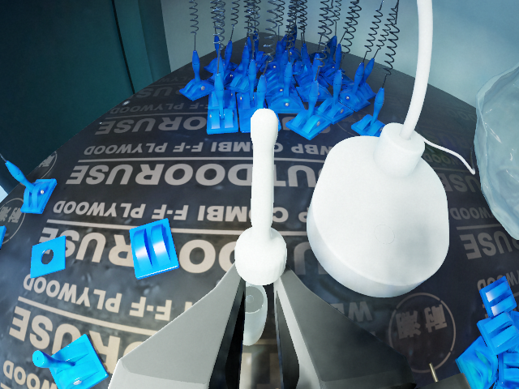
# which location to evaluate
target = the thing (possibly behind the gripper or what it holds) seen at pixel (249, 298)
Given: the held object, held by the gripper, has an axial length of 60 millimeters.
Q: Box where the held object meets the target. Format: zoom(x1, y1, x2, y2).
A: zoom(210, 190, 330, 310)
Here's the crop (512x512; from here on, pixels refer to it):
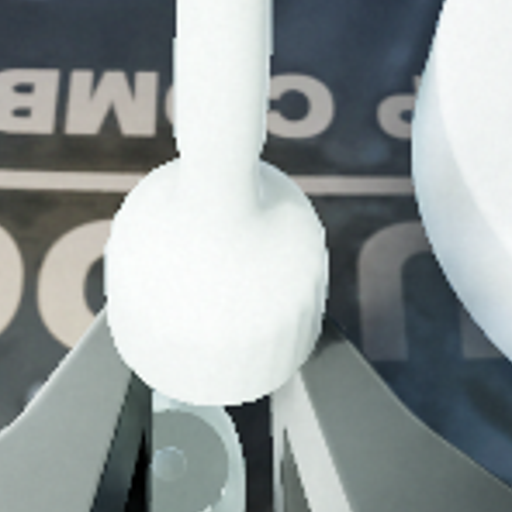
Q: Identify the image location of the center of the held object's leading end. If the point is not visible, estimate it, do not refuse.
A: (215, 308)
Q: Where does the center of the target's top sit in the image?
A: (168, 460)
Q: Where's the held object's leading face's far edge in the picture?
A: (216, 217)
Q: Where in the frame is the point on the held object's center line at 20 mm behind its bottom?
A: (219, 183)
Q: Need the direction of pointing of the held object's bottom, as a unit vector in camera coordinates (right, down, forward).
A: [-0.01, 0.65, 0.76]
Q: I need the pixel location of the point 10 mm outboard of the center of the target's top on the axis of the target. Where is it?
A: (167, 433)
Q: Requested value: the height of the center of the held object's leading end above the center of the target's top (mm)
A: 35 mm
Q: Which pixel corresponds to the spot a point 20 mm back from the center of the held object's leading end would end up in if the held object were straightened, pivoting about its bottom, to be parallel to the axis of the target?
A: (223, 190)
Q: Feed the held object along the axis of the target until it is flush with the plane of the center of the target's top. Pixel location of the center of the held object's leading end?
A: (206, 433)
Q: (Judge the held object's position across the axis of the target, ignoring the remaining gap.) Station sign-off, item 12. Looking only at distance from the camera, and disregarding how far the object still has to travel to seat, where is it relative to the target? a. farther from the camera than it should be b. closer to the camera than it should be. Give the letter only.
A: a
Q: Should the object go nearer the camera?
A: Yes
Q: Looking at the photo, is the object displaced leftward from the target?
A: No
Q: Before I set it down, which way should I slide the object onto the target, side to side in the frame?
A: Left
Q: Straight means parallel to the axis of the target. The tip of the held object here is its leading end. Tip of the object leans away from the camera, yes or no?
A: No
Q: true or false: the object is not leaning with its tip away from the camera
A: true
